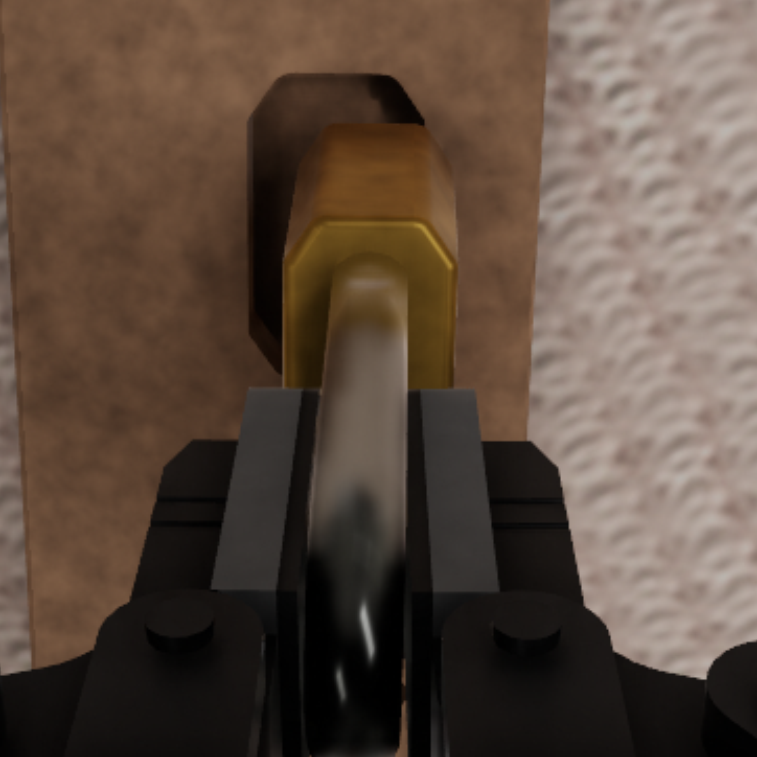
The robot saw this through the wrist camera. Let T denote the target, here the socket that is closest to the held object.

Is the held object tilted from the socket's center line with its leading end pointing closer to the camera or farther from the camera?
Closer
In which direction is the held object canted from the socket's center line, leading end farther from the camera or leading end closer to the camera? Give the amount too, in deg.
Closer, 6°
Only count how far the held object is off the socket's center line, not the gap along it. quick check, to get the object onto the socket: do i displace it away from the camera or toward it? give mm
toward the camera, 2.7 mm
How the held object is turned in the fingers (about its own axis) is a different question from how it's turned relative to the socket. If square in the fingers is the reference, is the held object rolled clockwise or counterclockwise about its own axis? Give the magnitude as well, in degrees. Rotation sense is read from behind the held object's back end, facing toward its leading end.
Clockwise, 1°
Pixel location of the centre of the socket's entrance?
(335, 230)
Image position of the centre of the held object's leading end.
(373, 260)
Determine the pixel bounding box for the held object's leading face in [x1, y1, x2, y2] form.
[298, 120, 452, 391]
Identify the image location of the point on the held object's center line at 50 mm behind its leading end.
(364, 457)
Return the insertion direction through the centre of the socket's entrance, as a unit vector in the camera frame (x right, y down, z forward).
[0.04, -0.35, 0.93]
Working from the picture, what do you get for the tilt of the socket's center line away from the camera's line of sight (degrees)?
15°
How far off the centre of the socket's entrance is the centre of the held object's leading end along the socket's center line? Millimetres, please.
2.6 mm
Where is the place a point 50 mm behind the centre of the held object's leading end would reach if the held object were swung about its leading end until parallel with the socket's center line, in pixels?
(369, 404)
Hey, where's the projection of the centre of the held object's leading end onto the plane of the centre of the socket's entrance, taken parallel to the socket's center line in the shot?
(374, 254)
